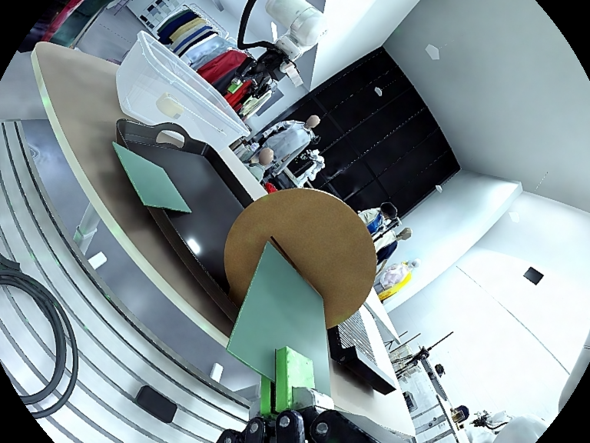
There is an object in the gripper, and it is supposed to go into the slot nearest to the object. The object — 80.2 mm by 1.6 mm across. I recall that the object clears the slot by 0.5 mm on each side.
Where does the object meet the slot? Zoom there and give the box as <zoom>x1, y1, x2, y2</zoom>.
<zoom>200, 180, 390, 370</zoom>
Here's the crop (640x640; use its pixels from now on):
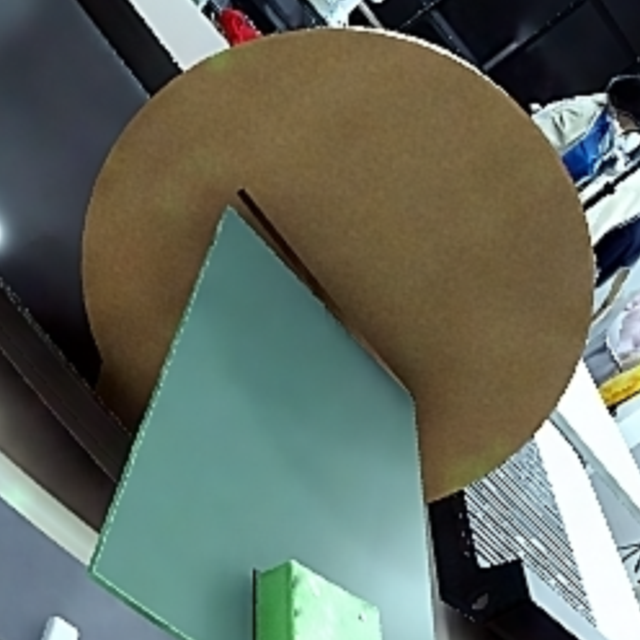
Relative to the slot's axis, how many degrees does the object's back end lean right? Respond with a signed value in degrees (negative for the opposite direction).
7
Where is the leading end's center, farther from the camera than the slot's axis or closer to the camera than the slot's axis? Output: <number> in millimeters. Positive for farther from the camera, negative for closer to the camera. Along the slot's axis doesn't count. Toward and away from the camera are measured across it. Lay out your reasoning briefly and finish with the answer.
Leading end at (324, 310), slot at (328, 301)
Gap along the axis ≈ 8.0 mm
Pushed straight in, it lands at (328, 300)
Its miss has a component of 0.8 px closer to the camera
Scale that way ≈ 3.22 px/mm
Offset = 0.8 / 3.22 = 0.2 mm
Answer: -0.2
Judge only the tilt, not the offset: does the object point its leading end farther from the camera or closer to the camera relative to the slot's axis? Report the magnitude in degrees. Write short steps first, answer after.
Leading end at (324, 310)
50 mm back along its center line: (316, 426)
If it were straight, that would be at (296, 395)
The difference has a component of 25.9 px farther from the camera
At about 3.89 px/mm, that's 25.9 / 3.89 = 6.7 mm
Its back end leans asin(6.7 / 50) = 8° that way, so its leading end points closer to the camera
Answer: 8 deg closer
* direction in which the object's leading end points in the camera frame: [0.04, -0.32, 0.95]
